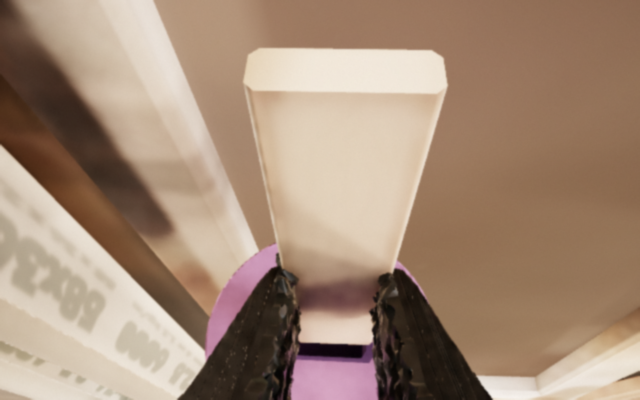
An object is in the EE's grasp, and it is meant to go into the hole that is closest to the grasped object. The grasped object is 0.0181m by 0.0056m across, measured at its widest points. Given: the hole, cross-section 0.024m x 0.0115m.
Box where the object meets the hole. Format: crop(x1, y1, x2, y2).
crop(200, 110, 490, 400)
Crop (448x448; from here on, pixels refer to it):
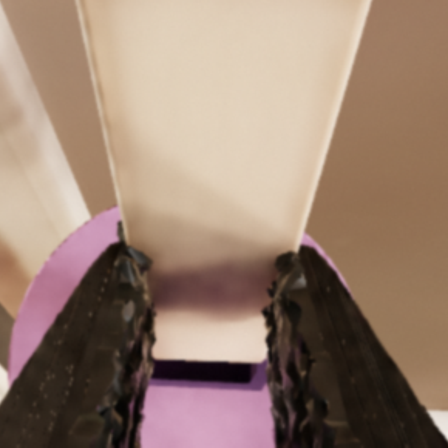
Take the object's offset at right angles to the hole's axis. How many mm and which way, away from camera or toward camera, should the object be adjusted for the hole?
3.0 mm away from the camera.
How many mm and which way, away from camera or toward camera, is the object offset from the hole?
3.0 mm toward the camera.
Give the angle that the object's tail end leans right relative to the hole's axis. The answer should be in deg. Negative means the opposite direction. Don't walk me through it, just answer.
1
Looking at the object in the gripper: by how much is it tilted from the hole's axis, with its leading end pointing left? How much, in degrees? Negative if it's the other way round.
1
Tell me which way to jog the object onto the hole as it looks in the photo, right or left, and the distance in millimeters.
Left, 3.6 millimeters
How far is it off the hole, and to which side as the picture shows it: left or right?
3.6 mm to the right
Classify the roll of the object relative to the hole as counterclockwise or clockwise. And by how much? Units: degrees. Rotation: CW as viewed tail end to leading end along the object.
counterclockwise, 1°
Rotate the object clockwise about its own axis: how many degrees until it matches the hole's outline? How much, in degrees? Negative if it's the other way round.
1
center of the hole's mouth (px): [186, 345]
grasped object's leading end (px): [208, 342]
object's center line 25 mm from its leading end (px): [210, 283]
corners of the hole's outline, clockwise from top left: [119, 310], [257, 315], [256, 384], [112, 377]
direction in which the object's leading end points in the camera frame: [0.02, 0.54, 0.84]
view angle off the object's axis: 16°
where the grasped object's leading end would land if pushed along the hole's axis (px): [208, 362]
